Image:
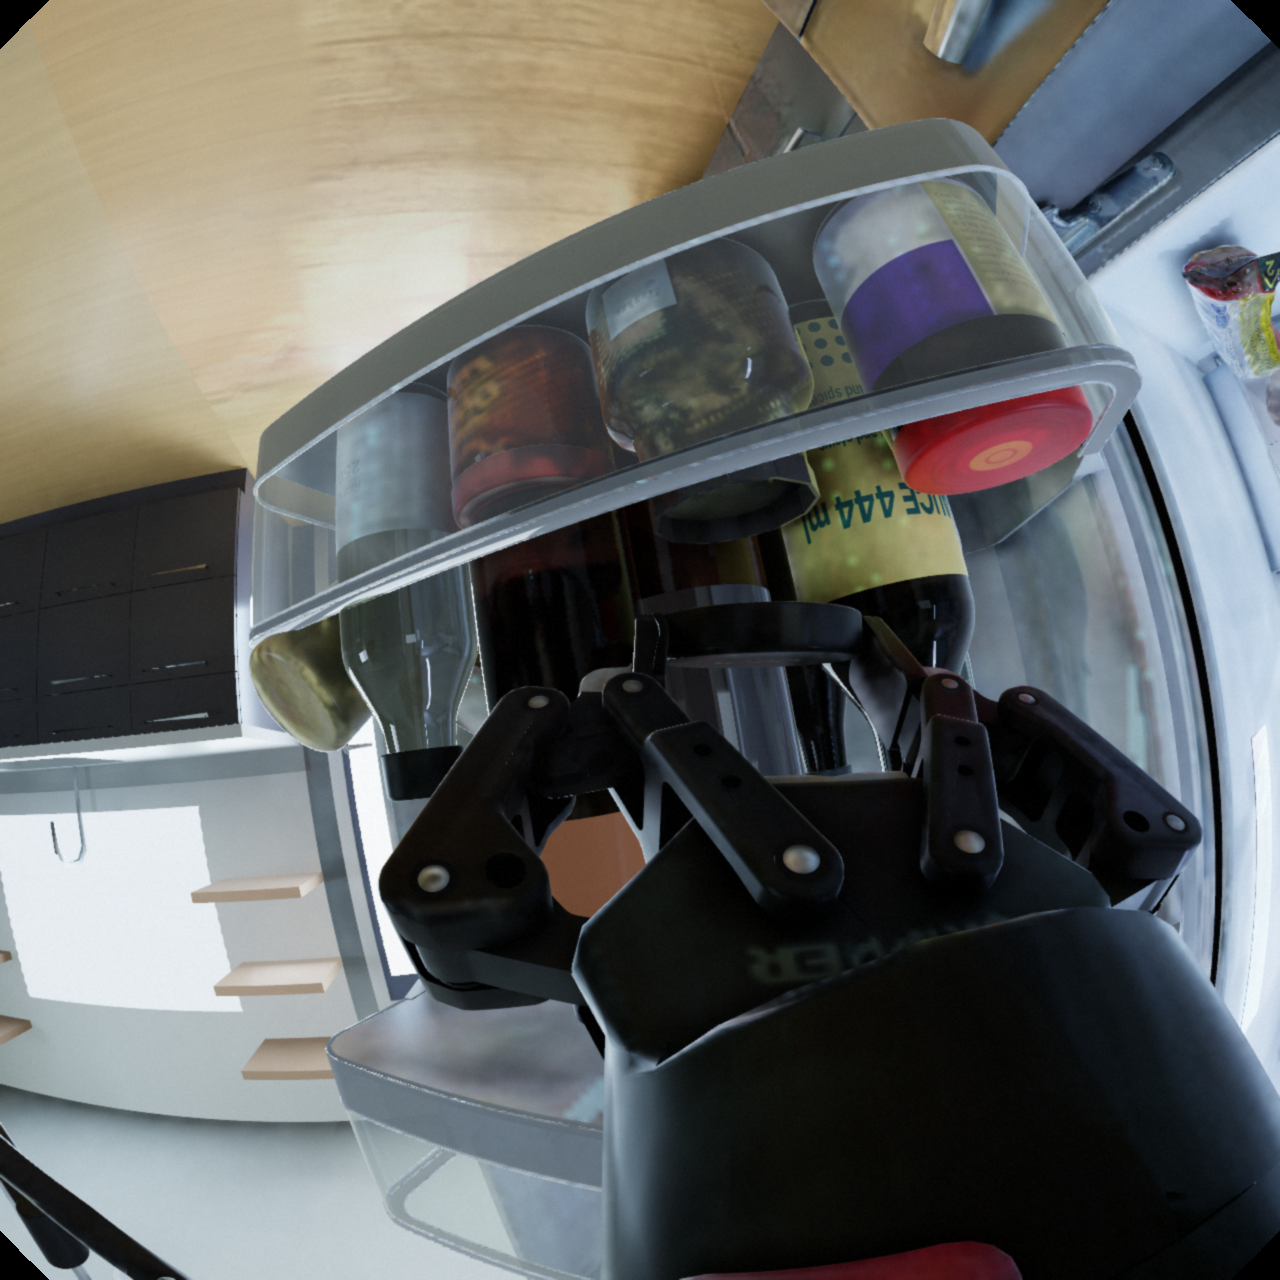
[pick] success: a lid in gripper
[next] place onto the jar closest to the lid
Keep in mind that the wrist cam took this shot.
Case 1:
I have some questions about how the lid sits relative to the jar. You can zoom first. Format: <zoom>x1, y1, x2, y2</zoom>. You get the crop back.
<zoom>530, 320, 930, 720</zoom>
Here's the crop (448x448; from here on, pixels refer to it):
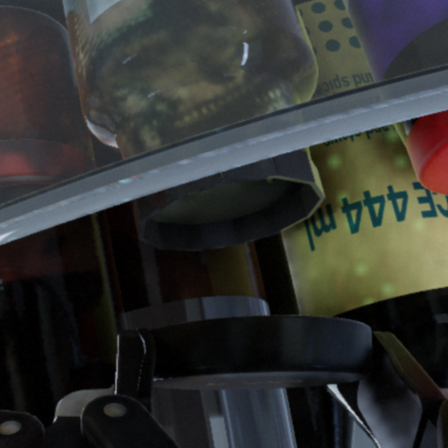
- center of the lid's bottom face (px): (255, 335)
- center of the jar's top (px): (231, 218)
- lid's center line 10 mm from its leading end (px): (256, 374)
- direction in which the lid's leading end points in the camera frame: [-0.01, -0.99, 0.11]
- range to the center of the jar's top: 18.5 cm

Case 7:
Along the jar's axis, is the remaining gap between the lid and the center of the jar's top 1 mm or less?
no
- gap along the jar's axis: 33.5 mm
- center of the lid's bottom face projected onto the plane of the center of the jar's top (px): (229, 212)
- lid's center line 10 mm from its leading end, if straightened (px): (262, 373)
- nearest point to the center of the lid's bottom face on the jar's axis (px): (256, 338)

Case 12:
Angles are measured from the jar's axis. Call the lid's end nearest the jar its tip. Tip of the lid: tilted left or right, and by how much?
Right by 8.8°

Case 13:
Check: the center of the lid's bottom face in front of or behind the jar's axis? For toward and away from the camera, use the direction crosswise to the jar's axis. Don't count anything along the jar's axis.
in front

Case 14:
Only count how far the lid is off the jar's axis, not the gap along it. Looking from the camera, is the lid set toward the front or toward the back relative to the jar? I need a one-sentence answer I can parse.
It is set toward the front.
